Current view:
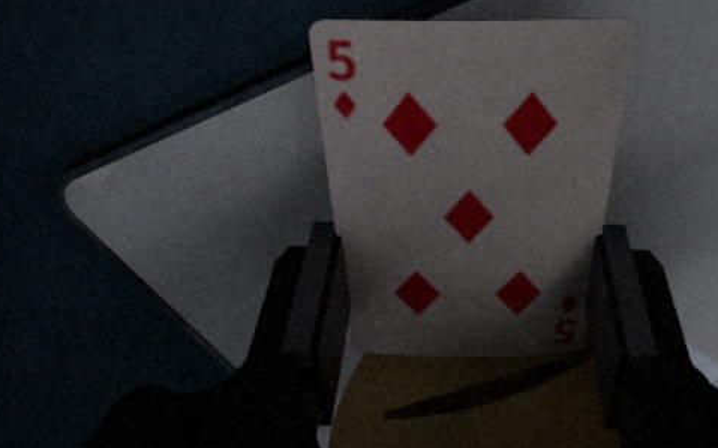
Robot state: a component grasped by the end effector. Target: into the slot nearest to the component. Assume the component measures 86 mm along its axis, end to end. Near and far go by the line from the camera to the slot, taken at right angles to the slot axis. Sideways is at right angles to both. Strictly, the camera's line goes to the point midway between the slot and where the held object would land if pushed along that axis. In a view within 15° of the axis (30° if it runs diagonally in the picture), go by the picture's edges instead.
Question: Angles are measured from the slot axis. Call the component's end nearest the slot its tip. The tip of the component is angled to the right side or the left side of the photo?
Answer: It is angled to the left side.
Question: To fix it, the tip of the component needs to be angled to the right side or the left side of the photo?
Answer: It needs to be angled to the right side.
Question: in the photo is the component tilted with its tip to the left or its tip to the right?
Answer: left
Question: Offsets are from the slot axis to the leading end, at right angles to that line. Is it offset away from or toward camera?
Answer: Away
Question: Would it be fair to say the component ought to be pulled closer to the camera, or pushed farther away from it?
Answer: pulled
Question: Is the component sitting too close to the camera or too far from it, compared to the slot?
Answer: Too far
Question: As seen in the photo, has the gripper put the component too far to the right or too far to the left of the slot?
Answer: It has put it too far to the right.
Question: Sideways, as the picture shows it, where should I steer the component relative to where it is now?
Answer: Further left
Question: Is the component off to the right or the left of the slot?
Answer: It's off to the right.
